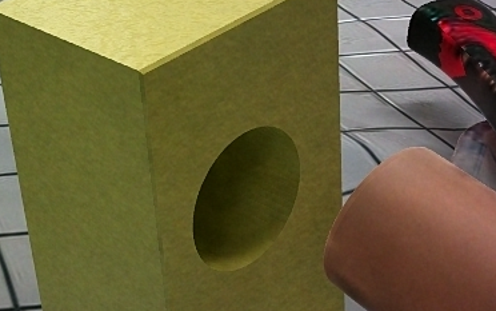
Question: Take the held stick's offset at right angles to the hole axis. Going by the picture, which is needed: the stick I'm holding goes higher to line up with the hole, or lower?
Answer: lower

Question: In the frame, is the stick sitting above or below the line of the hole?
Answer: Above

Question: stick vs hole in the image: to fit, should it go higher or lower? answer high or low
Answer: low

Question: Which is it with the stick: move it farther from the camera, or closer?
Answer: Move it farther from the camera, 5 mm.

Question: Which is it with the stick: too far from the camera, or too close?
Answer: Too close to the camera, 5 mm.

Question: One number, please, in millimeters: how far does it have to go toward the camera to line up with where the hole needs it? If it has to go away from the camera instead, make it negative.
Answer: -5 mm

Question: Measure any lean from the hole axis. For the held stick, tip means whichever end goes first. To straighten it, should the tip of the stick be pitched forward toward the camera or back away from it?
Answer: The tip should be pitched back away from the camera.

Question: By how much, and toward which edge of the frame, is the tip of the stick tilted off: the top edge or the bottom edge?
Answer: 10.5° toward the top edge

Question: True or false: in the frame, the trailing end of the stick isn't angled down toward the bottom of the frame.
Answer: False
